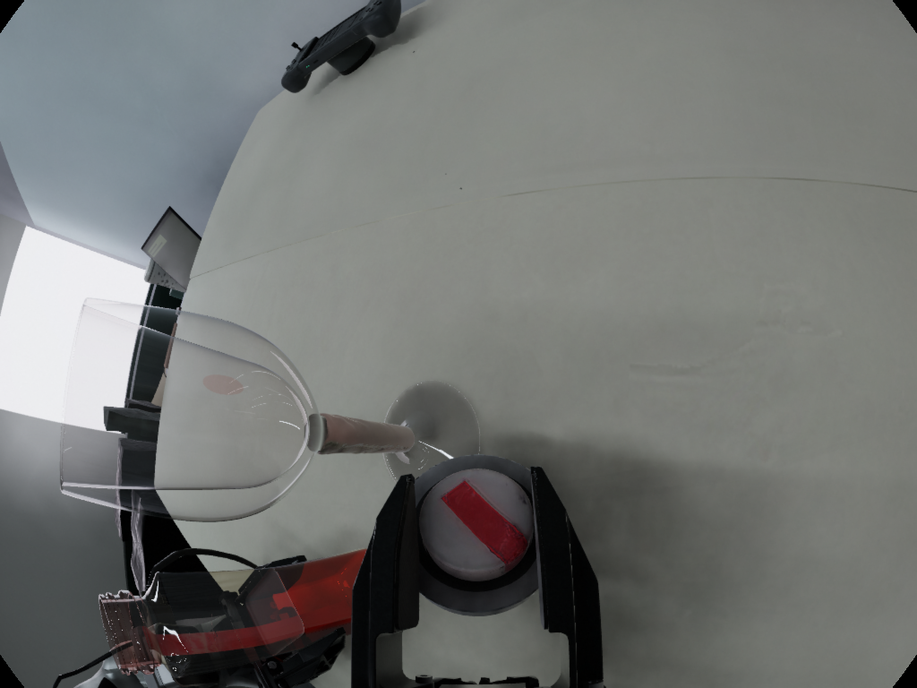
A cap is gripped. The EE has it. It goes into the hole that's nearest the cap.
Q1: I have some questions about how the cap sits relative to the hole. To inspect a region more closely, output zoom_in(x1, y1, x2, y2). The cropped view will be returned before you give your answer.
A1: zoom_in(380, 410, 570, 600)
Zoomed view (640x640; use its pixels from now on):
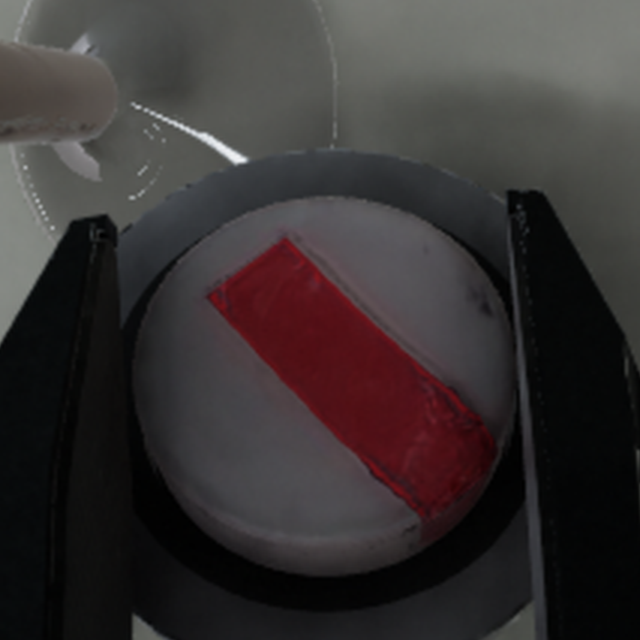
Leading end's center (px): (328, 404)
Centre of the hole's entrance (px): (327, 396)
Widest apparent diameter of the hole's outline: 375 px
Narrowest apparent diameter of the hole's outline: 344 px
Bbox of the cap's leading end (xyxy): [149, 248, 507, 575]
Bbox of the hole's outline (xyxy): [139, 230, 514, 576]
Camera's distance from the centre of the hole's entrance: 14.8 cm
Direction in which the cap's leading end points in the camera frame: [0.08, 0.72, 0.69]
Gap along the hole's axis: 2.7 mm
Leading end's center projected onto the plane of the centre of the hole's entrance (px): (328, 412)
